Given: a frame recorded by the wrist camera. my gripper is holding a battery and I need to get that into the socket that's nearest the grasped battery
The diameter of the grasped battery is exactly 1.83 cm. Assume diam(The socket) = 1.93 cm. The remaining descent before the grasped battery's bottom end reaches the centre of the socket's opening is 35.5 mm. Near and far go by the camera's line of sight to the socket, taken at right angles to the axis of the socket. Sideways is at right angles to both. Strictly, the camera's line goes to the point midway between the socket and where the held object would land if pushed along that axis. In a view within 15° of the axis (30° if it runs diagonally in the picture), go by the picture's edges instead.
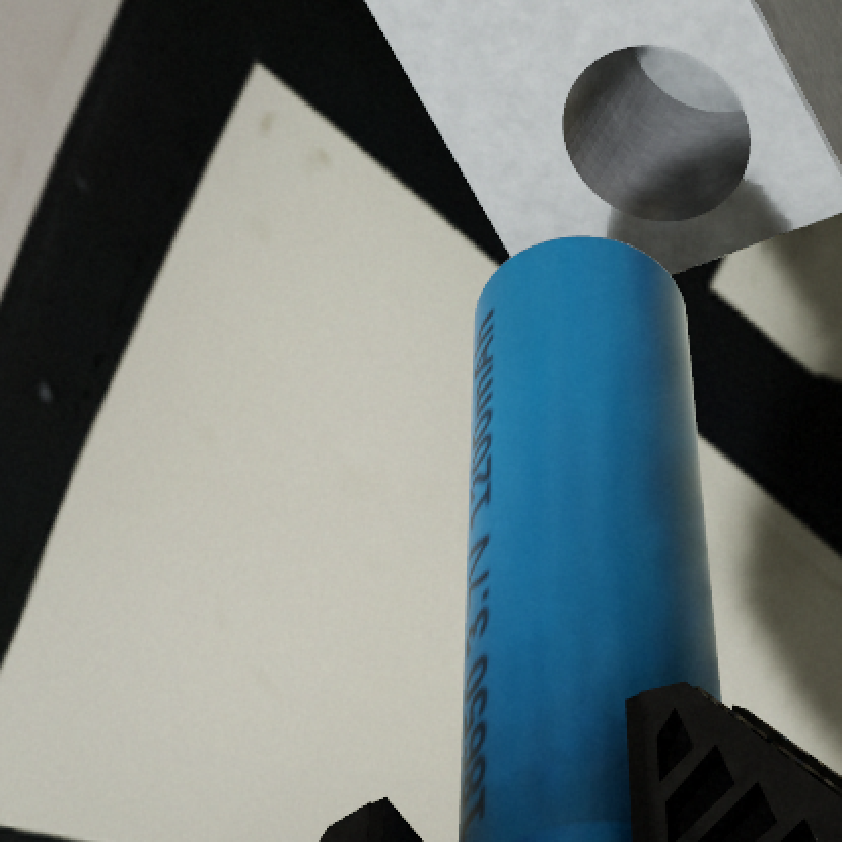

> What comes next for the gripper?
Swing the battery's back end 18 deg left, pivoting on its leading end. Move the battery 2.2 mm left. Then push it straight in.
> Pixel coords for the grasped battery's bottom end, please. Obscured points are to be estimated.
(580, 317)
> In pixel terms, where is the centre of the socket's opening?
(655, 134)
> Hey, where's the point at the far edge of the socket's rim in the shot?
(614, 207)
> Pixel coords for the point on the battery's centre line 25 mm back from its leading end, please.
(586, 517)
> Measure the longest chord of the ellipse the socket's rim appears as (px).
194
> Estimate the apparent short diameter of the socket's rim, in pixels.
170
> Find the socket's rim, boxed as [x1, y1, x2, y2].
[562, 45, 750, 221]
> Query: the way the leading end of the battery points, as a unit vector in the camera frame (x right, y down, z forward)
[-0.02, -0.55, 0.83]
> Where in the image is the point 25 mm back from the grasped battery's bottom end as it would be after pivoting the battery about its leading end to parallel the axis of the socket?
(495, 472)
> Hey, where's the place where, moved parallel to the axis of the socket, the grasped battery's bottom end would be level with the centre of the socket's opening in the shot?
(673, 147)
